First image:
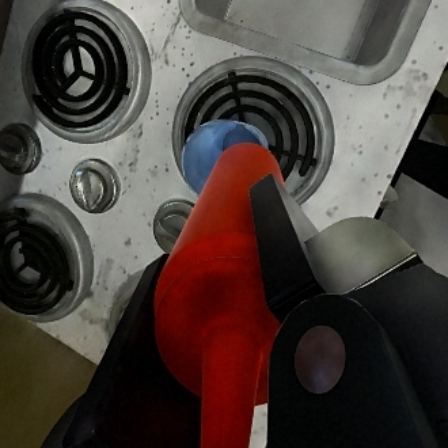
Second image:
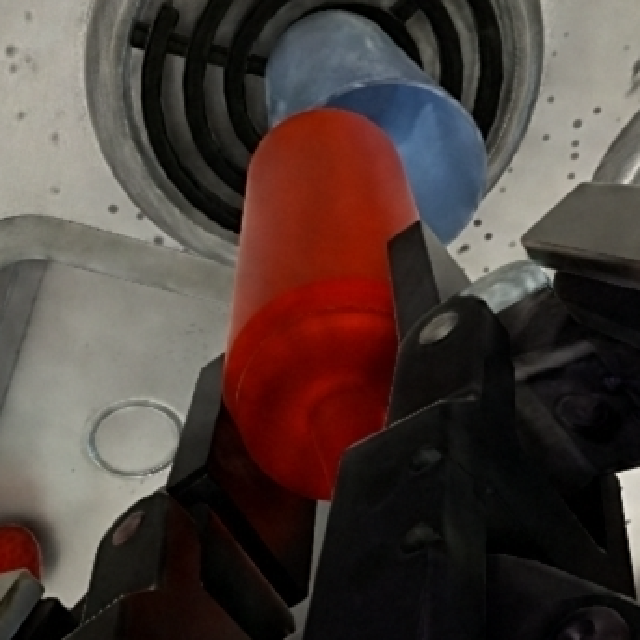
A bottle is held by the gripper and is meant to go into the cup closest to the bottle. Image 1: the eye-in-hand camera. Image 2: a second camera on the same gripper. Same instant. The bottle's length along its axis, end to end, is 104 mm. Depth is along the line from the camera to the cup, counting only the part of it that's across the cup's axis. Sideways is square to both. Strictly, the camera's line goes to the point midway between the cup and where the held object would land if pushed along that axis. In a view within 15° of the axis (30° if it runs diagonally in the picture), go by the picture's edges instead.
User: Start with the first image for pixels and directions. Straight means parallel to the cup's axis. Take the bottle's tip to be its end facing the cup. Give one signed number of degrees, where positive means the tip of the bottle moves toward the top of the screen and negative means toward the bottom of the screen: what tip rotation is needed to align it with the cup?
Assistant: -5
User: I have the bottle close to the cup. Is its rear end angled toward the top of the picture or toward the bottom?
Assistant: Bottom
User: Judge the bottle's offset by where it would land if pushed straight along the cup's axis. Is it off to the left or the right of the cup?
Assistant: right
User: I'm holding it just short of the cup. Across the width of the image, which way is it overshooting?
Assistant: To the right.
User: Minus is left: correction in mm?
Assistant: -13.6 mm
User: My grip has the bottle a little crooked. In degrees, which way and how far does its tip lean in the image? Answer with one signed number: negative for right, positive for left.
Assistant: 7°
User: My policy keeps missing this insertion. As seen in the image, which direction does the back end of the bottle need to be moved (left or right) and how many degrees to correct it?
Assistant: Left, 7 degrees
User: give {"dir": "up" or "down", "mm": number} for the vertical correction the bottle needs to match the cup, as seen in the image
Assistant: {"dir": "up", "mm": 3.4}
